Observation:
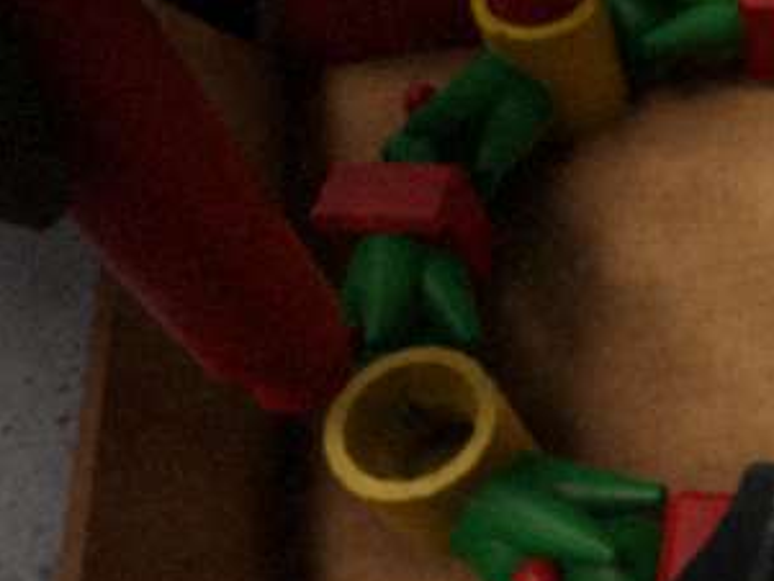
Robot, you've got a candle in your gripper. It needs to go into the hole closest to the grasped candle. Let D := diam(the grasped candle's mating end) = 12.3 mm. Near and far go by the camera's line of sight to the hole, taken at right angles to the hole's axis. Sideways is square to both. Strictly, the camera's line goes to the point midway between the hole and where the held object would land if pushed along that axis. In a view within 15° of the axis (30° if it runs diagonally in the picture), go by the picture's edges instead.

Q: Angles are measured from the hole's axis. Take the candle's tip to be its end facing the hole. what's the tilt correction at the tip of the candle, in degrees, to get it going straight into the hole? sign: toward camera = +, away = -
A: -3°
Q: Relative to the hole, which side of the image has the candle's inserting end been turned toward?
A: Left
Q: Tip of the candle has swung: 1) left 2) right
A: 1
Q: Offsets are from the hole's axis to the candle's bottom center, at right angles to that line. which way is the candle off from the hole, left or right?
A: left
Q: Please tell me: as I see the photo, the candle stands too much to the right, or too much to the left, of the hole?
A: Too much to the left
